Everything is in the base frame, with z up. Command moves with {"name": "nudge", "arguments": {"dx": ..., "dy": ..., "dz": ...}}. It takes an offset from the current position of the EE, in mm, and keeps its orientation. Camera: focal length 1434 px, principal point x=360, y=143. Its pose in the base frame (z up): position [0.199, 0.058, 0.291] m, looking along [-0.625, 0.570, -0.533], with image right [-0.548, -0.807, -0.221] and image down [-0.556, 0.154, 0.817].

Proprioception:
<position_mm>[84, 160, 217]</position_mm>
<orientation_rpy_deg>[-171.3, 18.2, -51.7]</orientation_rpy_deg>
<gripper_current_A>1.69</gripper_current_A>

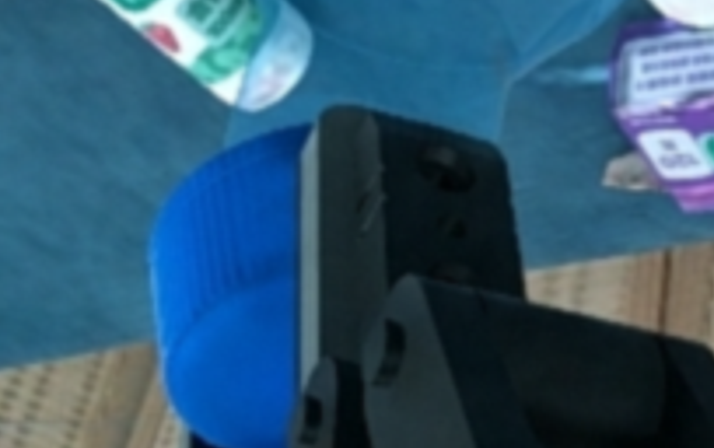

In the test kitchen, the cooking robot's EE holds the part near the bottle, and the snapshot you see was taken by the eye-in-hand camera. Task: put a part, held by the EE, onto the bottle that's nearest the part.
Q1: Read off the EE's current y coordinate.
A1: 160

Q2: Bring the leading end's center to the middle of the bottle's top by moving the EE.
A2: {"name": "nudge", "arguments": {"dx": -1, "dy": -2, "dz": -10}}
